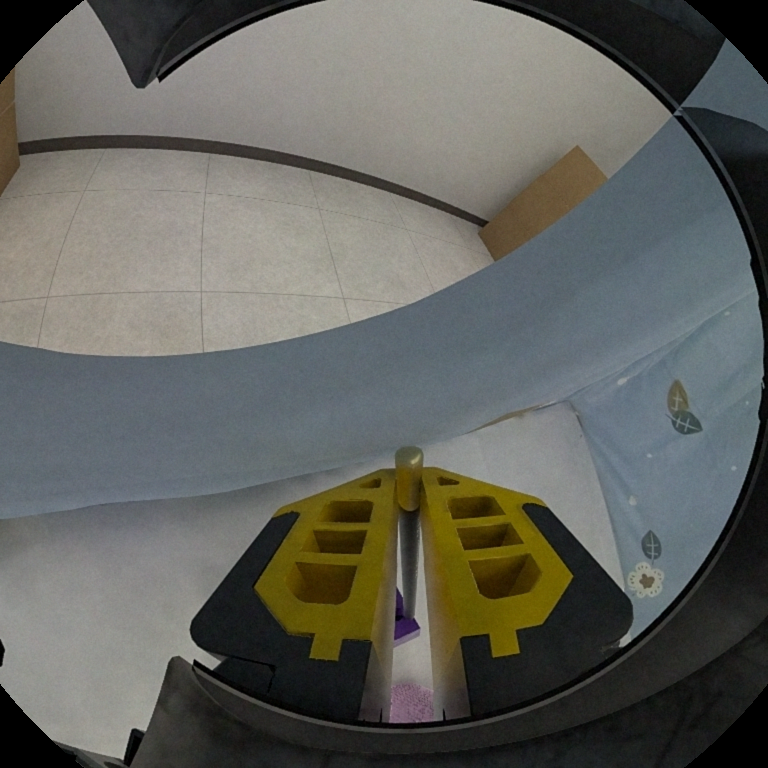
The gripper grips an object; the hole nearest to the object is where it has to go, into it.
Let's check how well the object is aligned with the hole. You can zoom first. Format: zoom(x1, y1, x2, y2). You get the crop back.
zoom(350, 560, 450, 660)
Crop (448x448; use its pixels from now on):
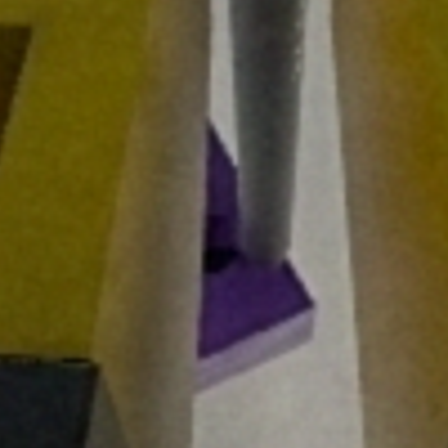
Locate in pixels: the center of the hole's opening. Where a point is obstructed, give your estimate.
(210, 242)
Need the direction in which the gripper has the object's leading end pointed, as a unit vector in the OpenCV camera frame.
[0.06, 0.79, 0.61]
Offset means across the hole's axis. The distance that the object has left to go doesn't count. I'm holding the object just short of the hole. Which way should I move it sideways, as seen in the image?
Left.
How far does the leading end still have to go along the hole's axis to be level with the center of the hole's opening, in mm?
Can't tell exactly from nearly end-on: probably 0 to 19 mm. A side view would settle it.
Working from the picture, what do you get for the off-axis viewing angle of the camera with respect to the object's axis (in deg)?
13°
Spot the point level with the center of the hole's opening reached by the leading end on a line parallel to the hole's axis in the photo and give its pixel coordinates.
(266, 251)
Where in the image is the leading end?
(266, 246)
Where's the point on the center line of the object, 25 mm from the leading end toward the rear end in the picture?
(267, 207)
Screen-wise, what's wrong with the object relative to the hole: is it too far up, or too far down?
It's too far down on the screen.
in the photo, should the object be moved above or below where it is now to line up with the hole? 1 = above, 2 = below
1
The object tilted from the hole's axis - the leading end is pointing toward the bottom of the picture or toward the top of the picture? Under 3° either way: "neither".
neither
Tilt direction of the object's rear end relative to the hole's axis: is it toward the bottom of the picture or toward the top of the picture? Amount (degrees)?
Up, 1°
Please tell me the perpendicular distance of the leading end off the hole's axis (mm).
8.6 mm
